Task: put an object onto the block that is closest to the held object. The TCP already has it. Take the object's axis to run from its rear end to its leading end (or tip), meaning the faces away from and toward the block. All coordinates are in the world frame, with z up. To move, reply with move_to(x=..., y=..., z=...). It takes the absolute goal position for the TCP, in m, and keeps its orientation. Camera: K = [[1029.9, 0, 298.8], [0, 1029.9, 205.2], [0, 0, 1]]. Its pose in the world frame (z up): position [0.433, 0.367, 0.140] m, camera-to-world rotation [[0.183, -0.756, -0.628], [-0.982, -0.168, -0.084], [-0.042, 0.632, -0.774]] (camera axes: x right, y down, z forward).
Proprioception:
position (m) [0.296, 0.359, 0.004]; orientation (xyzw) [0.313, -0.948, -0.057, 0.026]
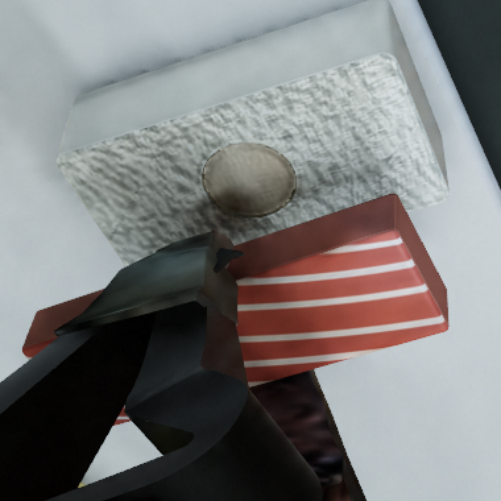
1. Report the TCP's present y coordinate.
0.359
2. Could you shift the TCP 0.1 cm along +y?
move_to(x=0.296, y=0.360, z=0.004)
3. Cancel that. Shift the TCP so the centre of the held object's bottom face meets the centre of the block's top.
move_to(x=0.306, y=0.359, z=-0.020)
